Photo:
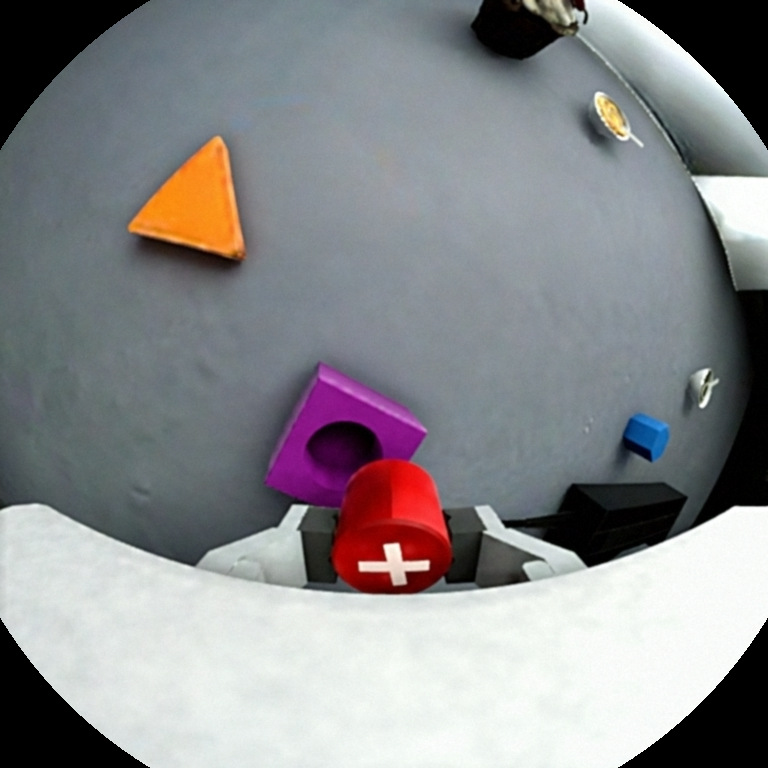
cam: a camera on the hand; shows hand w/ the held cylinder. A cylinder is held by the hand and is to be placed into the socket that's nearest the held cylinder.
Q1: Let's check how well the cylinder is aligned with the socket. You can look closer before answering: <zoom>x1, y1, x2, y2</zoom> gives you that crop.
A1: <zoom>270, 350, 510, 590</zoom>
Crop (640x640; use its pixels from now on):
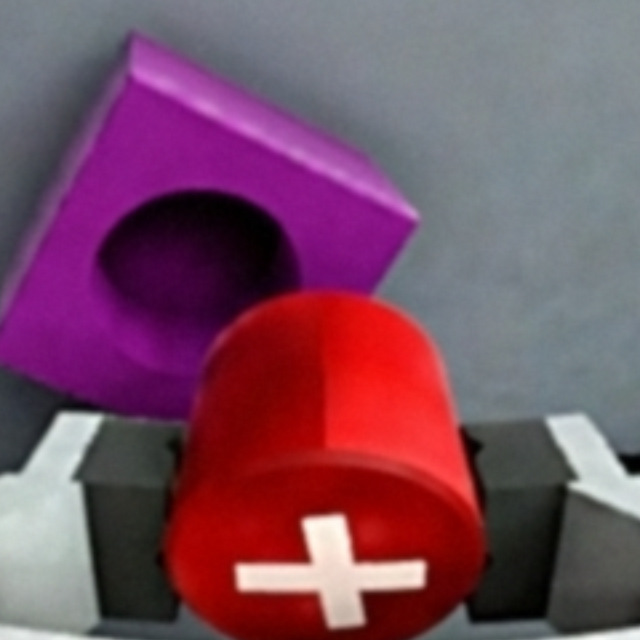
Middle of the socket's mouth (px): (196, 287)
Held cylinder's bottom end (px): (322, 394)
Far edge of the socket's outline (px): (222, 371)
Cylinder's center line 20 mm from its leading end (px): (323, 500)
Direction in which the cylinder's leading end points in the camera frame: [0.01, -0.25, 0.97]
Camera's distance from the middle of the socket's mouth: 12.3 cm
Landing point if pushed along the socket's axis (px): (286, 301)
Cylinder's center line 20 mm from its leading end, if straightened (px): (363, 498)

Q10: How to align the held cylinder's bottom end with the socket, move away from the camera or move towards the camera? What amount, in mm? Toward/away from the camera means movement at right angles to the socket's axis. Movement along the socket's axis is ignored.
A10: 6 mm towards

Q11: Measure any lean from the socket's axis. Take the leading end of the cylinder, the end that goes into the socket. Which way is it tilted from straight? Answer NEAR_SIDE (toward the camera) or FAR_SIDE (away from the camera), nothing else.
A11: FAR_SIDE

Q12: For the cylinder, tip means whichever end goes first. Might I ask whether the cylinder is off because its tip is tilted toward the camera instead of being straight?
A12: No

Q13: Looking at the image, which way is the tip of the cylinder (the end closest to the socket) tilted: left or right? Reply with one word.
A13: right

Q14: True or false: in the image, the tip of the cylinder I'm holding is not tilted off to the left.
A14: True
